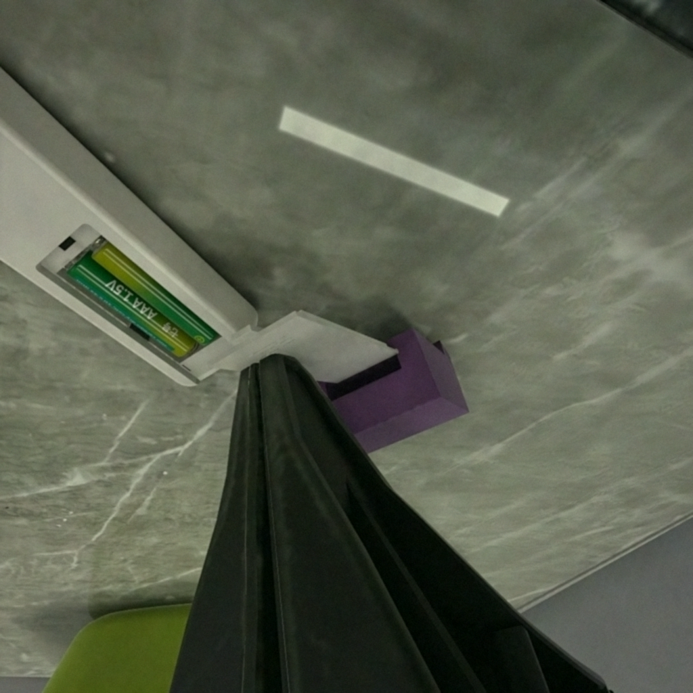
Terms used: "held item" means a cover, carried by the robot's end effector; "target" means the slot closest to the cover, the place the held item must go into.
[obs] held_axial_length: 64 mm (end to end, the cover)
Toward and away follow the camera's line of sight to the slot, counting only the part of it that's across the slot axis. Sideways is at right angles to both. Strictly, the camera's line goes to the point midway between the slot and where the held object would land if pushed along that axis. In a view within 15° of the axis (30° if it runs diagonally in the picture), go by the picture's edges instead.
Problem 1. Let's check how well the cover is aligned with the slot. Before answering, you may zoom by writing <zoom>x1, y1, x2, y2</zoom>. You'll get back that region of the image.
<zoom>150, 150, 470, 470</zoom>
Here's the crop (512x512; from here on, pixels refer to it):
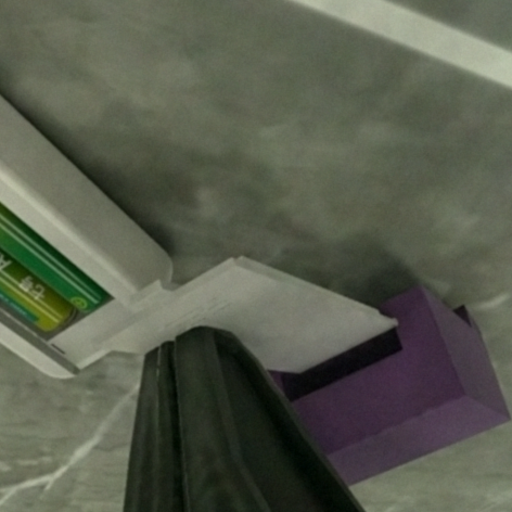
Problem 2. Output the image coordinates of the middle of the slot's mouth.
(338,362)
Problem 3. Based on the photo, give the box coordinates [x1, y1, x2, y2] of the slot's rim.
[279, 319, 403, 404]
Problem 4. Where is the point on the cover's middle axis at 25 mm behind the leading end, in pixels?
(292,333)
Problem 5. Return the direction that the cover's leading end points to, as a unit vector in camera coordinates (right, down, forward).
[0.43, 0.13, 0.89]
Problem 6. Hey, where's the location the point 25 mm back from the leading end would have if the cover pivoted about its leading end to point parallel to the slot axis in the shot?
(286,315)
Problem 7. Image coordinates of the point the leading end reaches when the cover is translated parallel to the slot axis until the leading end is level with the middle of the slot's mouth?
(351,348)
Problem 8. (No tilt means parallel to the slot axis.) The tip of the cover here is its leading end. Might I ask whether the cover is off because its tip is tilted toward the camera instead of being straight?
No
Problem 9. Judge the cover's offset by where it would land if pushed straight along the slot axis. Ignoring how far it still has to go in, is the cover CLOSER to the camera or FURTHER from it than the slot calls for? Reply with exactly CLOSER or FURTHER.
CLOSER
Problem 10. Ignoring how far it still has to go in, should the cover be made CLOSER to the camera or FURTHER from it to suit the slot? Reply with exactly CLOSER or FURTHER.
FURTHER
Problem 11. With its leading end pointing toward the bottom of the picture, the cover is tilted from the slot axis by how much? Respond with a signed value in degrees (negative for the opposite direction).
-5
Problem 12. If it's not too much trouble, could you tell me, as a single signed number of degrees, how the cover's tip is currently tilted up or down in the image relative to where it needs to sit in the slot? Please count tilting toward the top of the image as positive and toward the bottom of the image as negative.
+5°
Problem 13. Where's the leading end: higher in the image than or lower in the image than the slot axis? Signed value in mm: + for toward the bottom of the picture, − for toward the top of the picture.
-3.9
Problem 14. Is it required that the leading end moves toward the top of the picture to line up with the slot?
no
